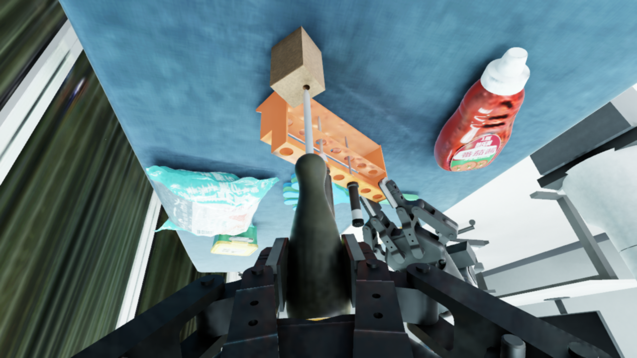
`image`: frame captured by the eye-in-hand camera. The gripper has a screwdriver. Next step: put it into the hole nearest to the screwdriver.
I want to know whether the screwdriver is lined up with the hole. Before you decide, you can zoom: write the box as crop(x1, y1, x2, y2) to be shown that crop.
crop(260, 40, 360, 140)
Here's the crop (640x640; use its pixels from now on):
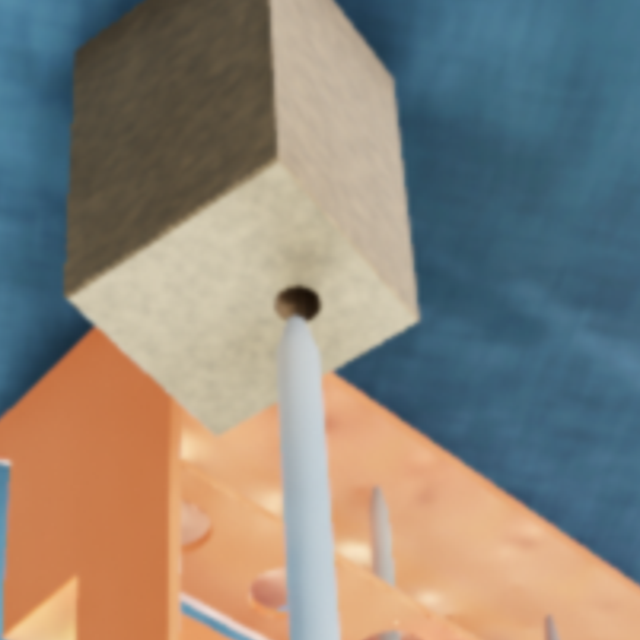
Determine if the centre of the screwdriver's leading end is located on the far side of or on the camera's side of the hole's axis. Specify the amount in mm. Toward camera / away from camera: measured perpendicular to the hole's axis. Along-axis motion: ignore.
0 mm
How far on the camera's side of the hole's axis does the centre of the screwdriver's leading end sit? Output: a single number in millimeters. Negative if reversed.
0
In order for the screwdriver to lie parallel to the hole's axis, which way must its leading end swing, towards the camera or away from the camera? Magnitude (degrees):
towards, 6°
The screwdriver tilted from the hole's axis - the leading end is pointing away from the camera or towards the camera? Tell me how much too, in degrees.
away, 6°
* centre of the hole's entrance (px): (297, 304)
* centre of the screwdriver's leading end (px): (295, 323)
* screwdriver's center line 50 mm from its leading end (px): (311, 580)
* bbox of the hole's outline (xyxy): [274, 286, 320, 323]
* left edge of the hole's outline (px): (273, 306)
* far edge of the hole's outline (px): (298, 323)
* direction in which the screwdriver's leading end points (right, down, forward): [-0.06, -0.80, 0.60]
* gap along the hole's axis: 4 mm
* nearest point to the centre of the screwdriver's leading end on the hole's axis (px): (298, 325)
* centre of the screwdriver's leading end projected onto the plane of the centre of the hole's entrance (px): (294, 303)
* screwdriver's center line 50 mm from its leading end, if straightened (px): (311, 609)
